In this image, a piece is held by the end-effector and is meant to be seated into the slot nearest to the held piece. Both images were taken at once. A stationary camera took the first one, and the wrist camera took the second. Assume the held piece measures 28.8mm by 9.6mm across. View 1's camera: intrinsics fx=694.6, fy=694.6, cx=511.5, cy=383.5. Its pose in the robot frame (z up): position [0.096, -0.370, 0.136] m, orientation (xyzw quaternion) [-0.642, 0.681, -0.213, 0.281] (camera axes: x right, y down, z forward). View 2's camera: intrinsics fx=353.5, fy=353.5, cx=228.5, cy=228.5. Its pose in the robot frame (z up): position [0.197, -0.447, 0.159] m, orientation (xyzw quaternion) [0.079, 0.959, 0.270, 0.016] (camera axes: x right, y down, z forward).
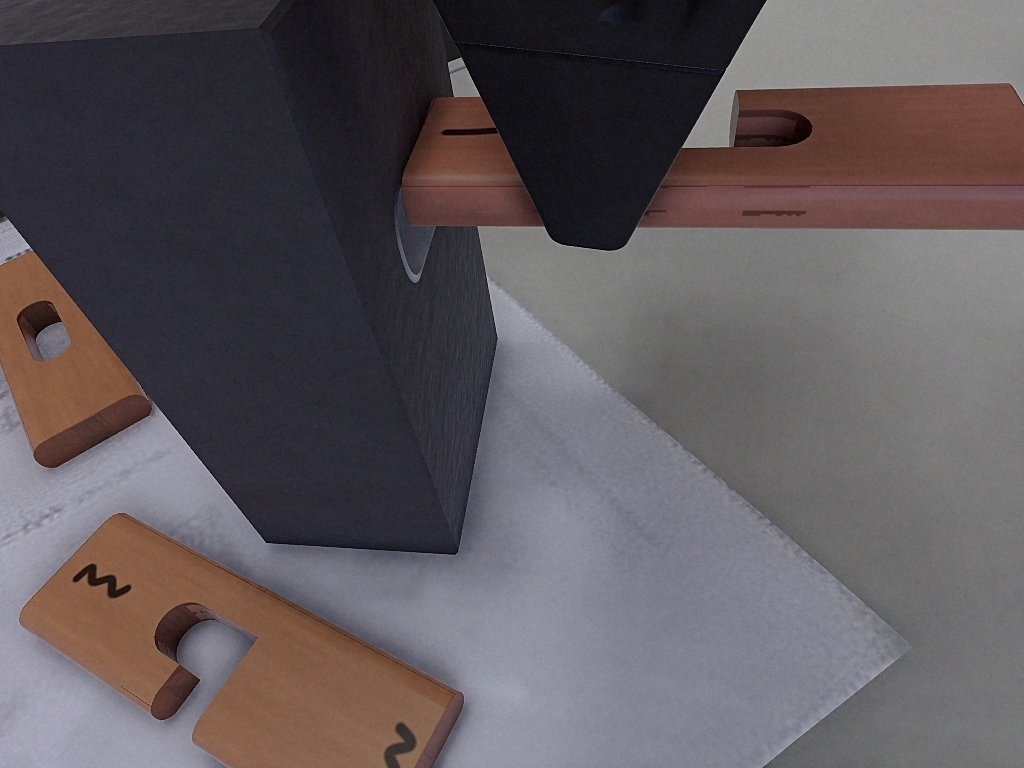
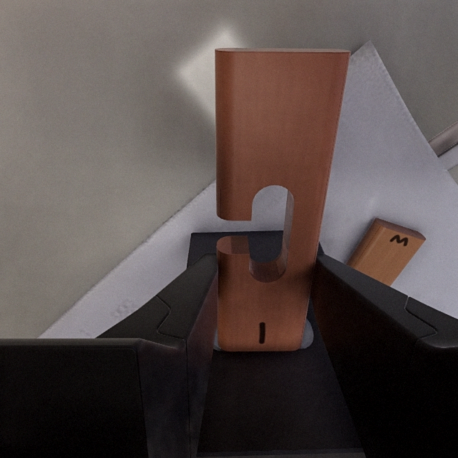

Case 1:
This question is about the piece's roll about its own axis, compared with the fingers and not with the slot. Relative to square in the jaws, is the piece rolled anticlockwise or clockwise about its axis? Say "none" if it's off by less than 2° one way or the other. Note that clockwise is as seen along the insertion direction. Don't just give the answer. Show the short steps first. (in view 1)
Across its leading end, its midline runs from [420, 132] to [431, 184]
Square in the fingers, that would run from [420, 132] to [431, 184]
So it's rolled about 0°
Final answer: none

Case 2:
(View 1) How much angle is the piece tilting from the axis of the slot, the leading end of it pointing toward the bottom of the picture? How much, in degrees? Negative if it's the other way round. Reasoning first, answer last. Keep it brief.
Leading end at [425, 159]
50 mm back along its center line: [738, 156]
If it were straight, that would be at [737, 149]
The difference has a component of 7.3 px toward the bottom of the picture
At about 6.83 px/mm, that's 7.3 / 6.83 = 1.1 mm
Its tail end leans asin(1.1 / 50) = 1° that way, so its leading end points toward the top of the picture
Final answer: -1

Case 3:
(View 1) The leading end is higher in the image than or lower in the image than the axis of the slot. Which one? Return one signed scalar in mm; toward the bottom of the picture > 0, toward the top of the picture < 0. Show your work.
Leading end at [425, 159], slot at [426, 187]
Gap along the axis ≈ 1.0 mm
Pushed straight in, it lands at [420, 159]
Its miss has a component of 27.9 px toward the top of the picture
Scale that way ≈ 6.17 px/mm
Offset = 27.9 / 6.17 = 4.5 mm
Final answer: -4.5

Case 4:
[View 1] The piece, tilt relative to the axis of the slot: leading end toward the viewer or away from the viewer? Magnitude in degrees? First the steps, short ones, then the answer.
If it were straight, the piece would be seen about 74° from end-on
It's seen about 73° from end-on
Its tail end leans 74 - 73 = 1° toward the viewer, so its leading end points away from the viewer
Final answer: Away, 1°

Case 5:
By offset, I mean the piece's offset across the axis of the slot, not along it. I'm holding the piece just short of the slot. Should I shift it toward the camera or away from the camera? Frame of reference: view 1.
I should shift it away from the camera.

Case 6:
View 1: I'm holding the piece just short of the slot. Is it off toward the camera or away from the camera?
It's off toward the camera.
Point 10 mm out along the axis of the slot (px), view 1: [483, 185]
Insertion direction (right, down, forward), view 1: [-0.99, -0.02, 0.16]
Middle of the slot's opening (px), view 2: [259, 330]
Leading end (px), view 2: [259, 340]
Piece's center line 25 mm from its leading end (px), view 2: [264, 283]
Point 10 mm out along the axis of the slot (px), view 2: [260, 310]
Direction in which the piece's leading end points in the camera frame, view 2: [-0.01, 0.86, 0.51]
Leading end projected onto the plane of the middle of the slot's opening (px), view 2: [259, 341]
